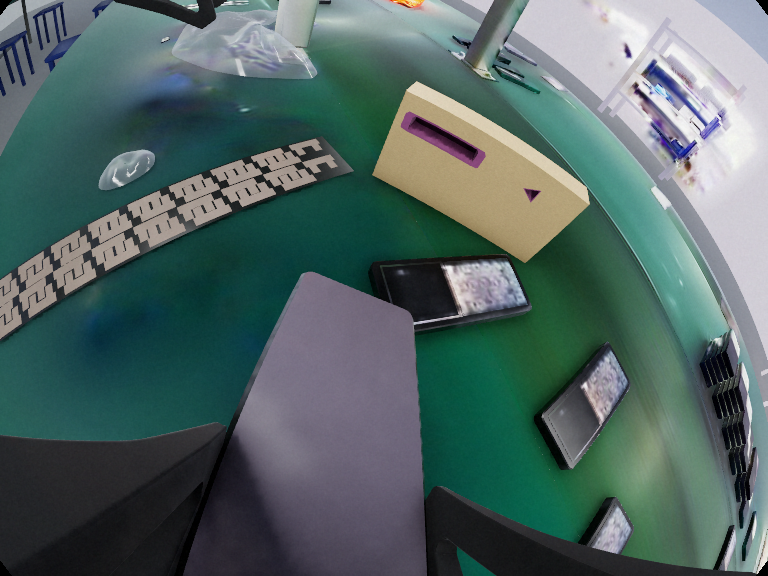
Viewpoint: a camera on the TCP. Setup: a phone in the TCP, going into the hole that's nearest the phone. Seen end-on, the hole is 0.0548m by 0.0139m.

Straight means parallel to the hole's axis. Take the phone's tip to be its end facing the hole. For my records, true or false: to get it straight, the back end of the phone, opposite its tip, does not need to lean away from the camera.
False
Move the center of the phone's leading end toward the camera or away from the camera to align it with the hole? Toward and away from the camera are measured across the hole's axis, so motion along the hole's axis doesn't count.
toward
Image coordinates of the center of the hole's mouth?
[443, 139]
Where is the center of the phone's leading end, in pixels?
[356, 299]
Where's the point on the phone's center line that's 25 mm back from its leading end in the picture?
[349, 334]
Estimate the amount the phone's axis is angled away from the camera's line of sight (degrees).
32°
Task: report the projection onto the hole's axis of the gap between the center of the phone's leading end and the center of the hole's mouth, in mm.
148.6 mm
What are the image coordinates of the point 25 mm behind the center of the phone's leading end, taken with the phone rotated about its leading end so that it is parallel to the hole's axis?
[331, 346]
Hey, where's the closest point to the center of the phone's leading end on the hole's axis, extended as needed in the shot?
[357, 291]
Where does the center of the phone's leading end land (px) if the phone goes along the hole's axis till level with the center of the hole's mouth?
[440, 147]
